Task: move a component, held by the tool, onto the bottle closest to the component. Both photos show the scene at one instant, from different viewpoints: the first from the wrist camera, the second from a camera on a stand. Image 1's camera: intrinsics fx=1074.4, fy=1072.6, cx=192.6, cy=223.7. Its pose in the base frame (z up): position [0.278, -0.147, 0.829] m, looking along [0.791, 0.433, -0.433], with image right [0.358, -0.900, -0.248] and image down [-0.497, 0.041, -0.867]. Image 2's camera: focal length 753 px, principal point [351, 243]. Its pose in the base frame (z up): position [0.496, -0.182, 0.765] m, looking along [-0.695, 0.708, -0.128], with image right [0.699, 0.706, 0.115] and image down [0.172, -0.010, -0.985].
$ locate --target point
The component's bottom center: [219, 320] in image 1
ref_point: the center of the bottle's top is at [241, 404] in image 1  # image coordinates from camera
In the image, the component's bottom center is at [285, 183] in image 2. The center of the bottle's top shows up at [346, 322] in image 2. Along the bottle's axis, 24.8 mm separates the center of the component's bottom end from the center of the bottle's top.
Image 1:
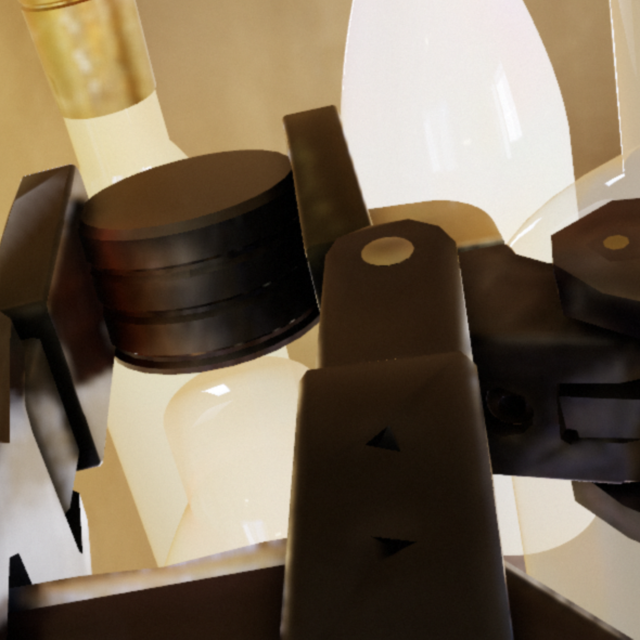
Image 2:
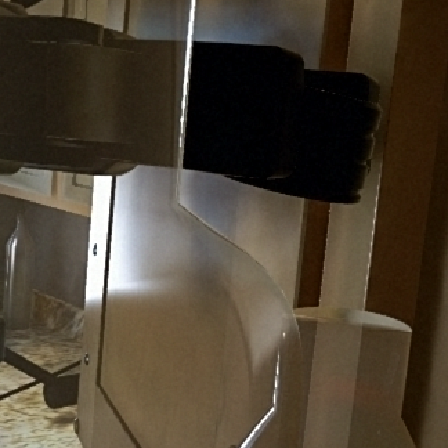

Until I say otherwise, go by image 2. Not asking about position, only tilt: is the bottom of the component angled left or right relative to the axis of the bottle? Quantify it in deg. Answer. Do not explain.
left, 7°
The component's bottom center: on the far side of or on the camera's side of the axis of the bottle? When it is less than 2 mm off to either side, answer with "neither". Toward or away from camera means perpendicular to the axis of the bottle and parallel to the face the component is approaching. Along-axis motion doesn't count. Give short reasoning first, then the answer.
Image 2: bottom at [285, 183], bottle at [346, 322]
Image 1: bottom at [219, 320], bottle at [241, 404]
Let g be the gap along the axis, d the offset away from image 2's camera, and s the offset to the right in image 2
s ≈ -14.7 mm
In image 2 it looks 25.0 mm out along the axis: 0.97 g + 0.23 d + 0.01 s = 25.0
In image 1 it looks 0.2 mm across the axis (right is positive): -0.95 d - 0.31 s = 0.2
Solving: g = 24.8 mm, d = 4.6 mm
Answer: far side
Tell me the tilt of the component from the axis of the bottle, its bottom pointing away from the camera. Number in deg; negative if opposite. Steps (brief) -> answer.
If it were straight, the component would be seen about 87° from end-on
It's seen about 82° from end-on
Its upper end leans 87 - 82 = 5° towards the camera, so its bottom points away from the camera
Answer: 5
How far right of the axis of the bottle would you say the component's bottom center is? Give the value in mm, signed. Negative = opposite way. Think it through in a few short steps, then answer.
Bottom at [285, 183], bottle at [346, 322]
Gap along the axis ≈ 24.8 mm
Pushed straight on, it lands at [272, 309]
Its miss has a component of 75.8 px left
Scale that way ≈ 5.16 px/mm
Offset = 75.8 / 5.16 = 14.7 mm
Answer: -14.7
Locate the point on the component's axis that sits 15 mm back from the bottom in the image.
[302, 107]
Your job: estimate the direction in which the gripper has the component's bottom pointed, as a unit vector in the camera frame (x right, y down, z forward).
[-0.24, 0.95, 0.19]
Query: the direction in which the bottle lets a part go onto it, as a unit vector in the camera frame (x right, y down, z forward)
[-0.11, 0.99, 0.13]
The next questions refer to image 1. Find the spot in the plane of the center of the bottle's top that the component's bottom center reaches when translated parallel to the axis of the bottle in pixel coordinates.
[260, 465]
